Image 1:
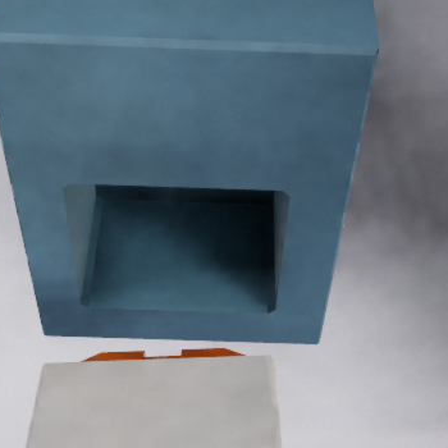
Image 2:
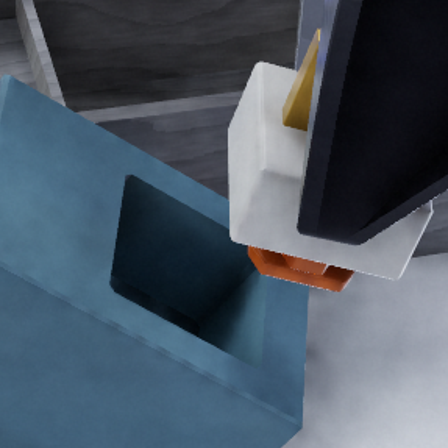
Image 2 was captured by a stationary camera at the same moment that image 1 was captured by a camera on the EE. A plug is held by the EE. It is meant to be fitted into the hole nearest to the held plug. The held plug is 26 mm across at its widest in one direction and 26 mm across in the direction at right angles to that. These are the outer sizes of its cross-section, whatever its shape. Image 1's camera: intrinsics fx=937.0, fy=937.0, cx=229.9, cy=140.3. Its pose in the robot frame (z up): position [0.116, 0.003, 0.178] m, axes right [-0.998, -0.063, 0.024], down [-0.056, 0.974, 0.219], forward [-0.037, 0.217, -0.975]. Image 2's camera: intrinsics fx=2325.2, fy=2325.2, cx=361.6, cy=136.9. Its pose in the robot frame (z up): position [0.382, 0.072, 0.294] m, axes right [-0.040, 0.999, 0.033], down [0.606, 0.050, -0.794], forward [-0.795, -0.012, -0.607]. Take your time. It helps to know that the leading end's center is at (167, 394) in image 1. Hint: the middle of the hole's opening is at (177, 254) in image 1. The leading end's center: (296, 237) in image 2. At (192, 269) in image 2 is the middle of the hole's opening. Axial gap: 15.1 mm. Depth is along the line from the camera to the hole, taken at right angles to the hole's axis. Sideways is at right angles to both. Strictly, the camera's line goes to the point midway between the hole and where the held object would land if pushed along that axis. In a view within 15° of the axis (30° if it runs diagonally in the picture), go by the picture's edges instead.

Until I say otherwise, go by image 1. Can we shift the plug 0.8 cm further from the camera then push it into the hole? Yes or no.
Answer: No. That move goes the wrong way. Swing the plug's rear end 16.6° further from the camera, pivoting on its leading end. Turn it 3.8° clockwise, as seen from its rear end. Move the plug 0.8 cm nearer to the camera. Then slide it straight in.
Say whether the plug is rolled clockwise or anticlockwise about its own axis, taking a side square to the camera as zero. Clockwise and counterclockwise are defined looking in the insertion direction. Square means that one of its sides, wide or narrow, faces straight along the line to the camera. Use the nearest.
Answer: Anticlockwise
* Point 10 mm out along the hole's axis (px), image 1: (172, 322)
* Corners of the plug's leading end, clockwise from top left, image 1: (72, 349), (253, 342), (256, 435), (87, 441)
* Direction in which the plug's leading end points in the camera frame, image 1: [-0.02, -0.52, 0.86]
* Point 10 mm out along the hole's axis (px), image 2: (230, 229)
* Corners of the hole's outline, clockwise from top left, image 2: (126, 171), (269, 251), (260, 371), (108, 289)
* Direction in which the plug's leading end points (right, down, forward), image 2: [-0.35, 0.75, 0.57]
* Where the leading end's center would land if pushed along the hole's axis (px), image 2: (238, 297)
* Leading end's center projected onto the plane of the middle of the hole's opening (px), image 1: (174, 290)
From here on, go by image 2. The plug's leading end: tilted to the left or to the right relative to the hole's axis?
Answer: Right
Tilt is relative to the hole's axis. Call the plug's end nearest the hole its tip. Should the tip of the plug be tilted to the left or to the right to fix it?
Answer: The tip should be tilted to the left.
